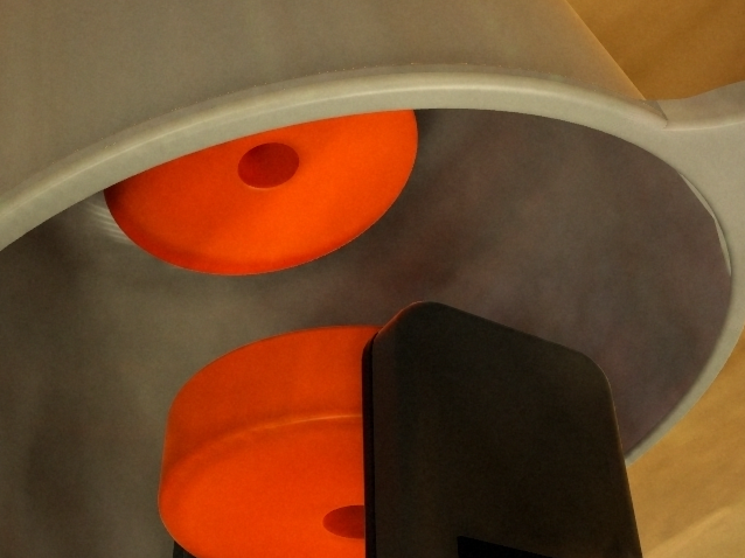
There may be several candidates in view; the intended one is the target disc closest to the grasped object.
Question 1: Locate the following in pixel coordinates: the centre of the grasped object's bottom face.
(356, 428)
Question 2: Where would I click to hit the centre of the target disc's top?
(266, 174)
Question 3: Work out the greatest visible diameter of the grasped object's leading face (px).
378 px
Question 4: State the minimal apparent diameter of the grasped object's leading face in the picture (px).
194 px
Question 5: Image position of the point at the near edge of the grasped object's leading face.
(328, 318)
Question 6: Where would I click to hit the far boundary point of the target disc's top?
(294, 270)
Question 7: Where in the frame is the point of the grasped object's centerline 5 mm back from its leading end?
(357, 473)
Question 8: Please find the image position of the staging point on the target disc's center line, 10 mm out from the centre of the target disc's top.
(283, 237)
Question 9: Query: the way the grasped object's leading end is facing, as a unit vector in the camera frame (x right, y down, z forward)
[0.00, -0.79, 0.62]
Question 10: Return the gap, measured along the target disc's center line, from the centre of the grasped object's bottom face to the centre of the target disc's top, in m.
0.0343 m
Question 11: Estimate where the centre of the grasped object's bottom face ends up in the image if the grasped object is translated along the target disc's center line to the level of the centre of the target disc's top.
(284, 186)
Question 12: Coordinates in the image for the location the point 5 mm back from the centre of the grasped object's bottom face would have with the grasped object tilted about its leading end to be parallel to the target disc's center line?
(369, 471)
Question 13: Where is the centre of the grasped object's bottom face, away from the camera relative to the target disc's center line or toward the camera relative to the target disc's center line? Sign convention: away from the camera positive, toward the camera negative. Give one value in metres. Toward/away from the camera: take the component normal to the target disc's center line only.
+0.0028
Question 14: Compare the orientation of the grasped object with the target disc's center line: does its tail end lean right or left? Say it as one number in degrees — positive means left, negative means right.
+14
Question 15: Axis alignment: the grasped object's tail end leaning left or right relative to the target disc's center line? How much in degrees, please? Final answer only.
Left, 14°
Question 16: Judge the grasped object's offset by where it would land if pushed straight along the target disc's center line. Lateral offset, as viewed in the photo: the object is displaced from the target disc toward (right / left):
Right
